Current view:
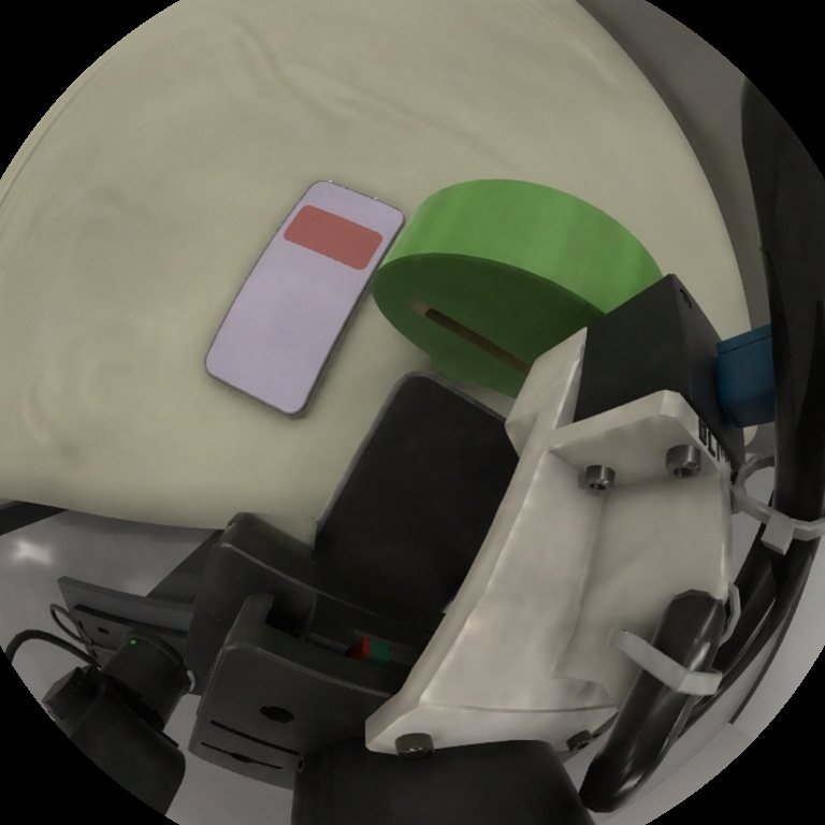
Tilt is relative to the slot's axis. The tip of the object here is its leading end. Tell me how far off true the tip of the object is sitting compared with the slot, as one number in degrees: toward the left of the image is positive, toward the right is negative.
-6°

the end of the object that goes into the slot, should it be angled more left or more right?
left

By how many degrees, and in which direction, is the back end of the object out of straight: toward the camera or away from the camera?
6°, away from the camera

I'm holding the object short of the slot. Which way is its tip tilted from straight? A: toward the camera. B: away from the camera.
A

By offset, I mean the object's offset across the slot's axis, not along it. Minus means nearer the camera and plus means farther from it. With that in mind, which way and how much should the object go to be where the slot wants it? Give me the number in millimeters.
-4.1 mm

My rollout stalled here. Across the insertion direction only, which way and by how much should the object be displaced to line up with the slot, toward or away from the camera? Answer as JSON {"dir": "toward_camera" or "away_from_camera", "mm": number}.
{"dir": "toward_camera", "mm": 4.1}

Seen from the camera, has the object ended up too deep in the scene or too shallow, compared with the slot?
Too deep
